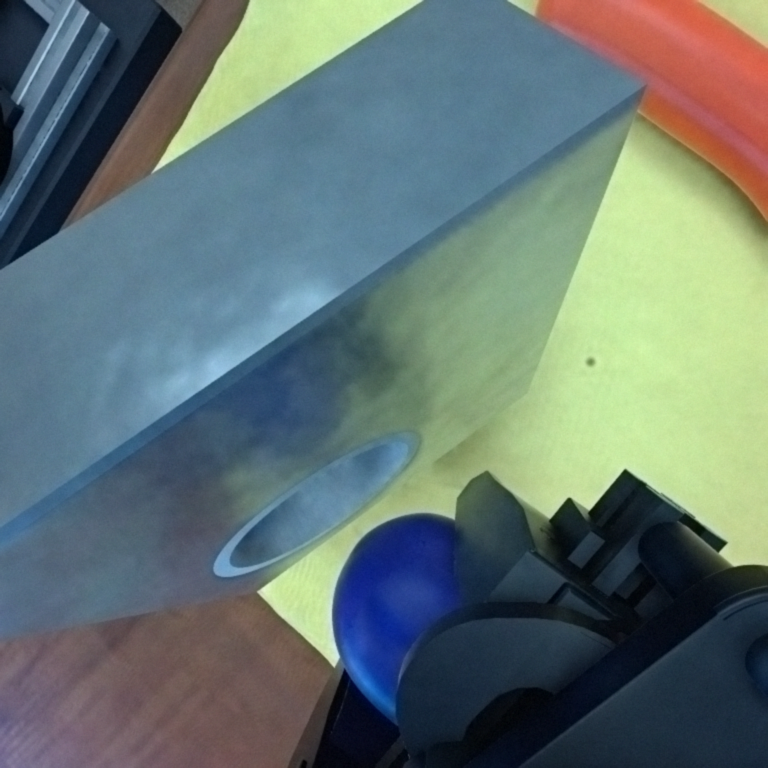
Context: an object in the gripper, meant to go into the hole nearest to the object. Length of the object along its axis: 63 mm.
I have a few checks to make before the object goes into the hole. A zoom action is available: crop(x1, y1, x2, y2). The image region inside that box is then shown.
crop(160, 330, 520, 690)
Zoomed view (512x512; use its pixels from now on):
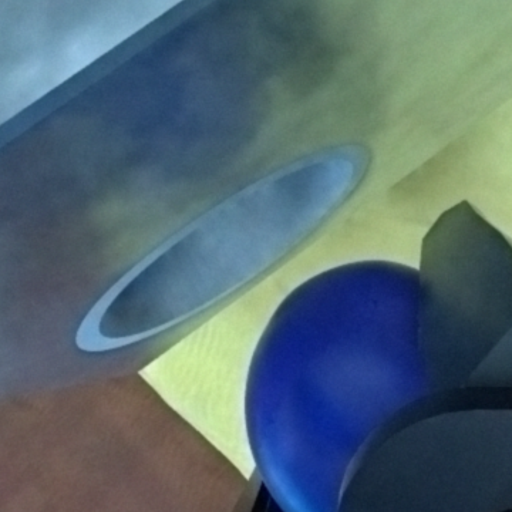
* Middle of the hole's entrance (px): [236, 250]
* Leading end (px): [274, 315]
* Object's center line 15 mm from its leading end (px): [354, 379]
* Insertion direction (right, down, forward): [-0.56, -0.73, 0.39]
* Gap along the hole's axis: 9 mm
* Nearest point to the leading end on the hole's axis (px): [270, 308]
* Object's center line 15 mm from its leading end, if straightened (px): [333, 413]
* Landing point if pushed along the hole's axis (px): [242, 261]

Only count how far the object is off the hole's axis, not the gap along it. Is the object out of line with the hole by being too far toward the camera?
No

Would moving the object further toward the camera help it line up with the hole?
Yes

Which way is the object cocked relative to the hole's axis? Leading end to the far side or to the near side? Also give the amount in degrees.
21° to the near side

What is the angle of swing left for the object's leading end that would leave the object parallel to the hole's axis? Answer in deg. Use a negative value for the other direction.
-20

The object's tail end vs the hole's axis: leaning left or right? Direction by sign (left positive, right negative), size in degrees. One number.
-20
